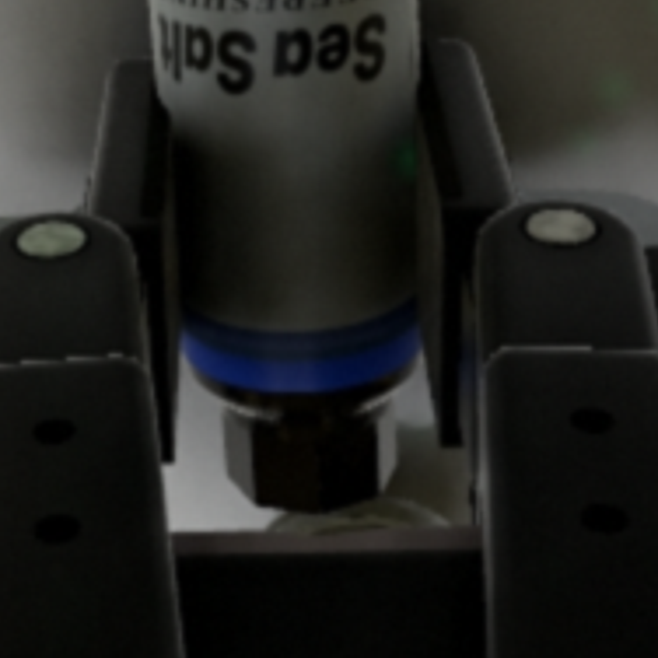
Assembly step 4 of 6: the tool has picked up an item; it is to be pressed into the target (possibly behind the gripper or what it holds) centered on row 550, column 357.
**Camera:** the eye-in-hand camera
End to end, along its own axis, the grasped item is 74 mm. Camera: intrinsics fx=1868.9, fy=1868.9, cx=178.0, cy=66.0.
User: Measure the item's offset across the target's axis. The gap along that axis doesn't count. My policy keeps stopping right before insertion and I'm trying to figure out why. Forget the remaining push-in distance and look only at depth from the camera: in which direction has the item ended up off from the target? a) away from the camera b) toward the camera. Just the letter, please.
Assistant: a
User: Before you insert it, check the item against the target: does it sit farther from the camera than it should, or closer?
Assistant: Farther
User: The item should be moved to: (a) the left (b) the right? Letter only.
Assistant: b
